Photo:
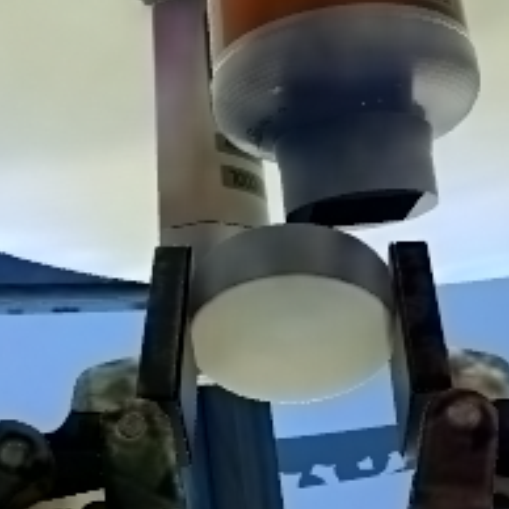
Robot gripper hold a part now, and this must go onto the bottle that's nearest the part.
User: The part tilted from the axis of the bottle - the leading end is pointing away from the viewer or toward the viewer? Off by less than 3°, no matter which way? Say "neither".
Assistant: Away

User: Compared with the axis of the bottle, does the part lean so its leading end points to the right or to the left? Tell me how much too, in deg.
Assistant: Right, 2°

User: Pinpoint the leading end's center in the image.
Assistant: [291, 295]

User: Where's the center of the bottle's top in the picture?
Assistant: [362, 212]

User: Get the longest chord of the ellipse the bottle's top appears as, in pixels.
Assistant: 155 px

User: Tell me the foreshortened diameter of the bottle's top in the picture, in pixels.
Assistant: 38 px

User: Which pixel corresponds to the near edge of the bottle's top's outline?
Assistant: [363, 190]

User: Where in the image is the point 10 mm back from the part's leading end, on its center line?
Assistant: [292, 335]

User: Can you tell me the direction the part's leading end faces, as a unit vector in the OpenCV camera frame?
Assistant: [-0.04, -0.57, 0.82]

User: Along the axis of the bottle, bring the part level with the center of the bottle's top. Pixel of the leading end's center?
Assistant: [283, 220]
